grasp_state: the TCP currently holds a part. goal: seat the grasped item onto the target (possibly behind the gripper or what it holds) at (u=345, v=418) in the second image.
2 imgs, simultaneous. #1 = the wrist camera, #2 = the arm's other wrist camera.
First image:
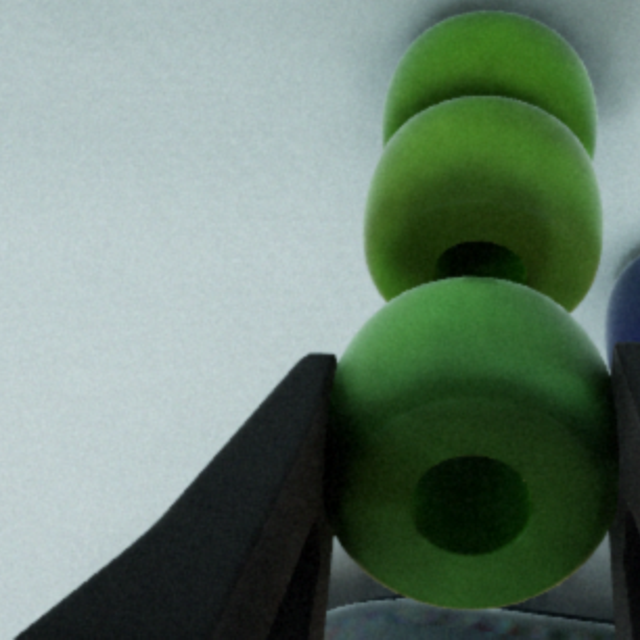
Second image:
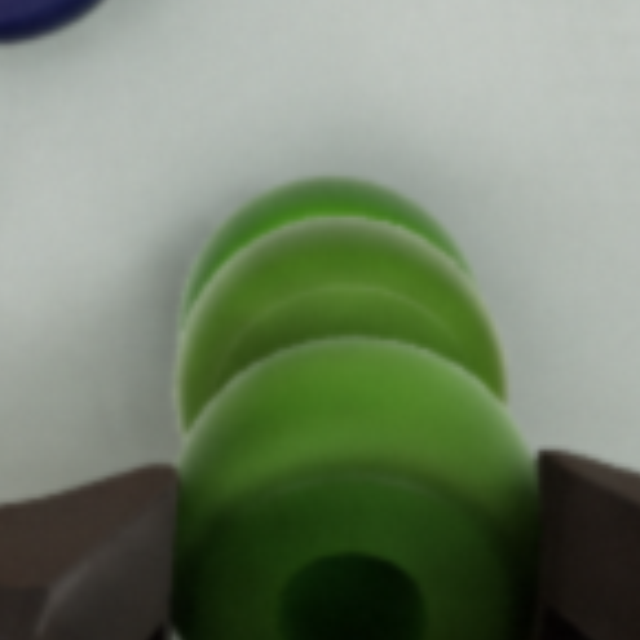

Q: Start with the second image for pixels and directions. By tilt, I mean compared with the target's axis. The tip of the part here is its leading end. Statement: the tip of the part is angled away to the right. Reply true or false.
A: true
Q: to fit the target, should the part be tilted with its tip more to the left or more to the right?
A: left
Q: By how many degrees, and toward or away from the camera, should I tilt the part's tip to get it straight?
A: 14 degrees, away from the camera.
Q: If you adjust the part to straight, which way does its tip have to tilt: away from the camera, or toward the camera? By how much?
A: Away from the camera, 14 degrees
